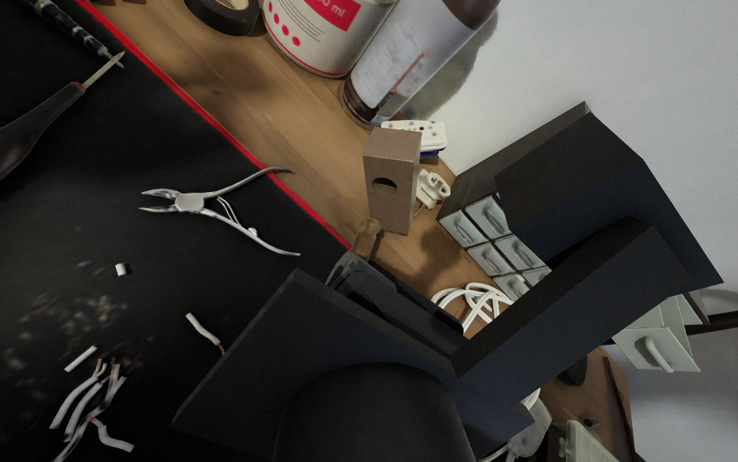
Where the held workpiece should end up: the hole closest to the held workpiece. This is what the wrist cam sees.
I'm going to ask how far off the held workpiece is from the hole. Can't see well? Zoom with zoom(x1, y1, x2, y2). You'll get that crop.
zoom(330, 140, 450, 260)
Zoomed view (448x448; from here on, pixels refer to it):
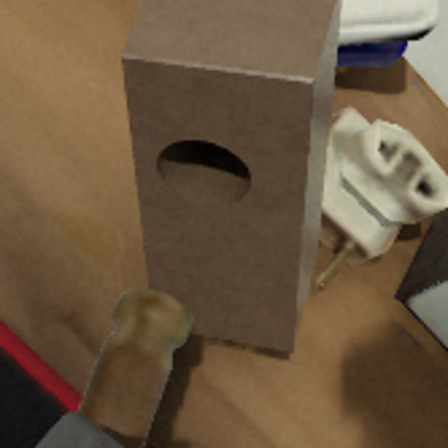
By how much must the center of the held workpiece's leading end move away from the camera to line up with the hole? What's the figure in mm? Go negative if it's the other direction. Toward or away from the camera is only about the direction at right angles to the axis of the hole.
-2.6
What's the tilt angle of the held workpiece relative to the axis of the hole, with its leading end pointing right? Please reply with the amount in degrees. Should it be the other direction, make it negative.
-0.1
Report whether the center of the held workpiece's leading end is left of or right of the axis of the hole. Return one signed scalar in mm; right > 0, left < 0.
-0.3
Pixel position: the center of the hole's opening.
(203, 173)
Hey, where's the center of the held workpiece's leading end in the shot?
(156, 307)
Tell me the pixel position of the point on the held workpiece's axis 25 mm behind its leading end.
(119, 414)
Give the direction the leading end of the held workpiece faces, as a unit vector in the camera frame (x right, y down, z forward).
[0.27, -0.80, 0.54]
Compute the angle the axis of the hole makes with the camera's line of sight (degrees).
48.3 degrees
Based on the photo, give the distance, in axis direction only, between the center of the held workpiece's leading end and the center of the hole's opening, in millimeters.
34.0 mm
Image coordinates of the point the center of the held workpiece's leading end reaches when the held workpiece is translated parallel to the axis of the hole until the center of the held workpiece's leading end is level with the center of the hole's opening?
(199, 181)
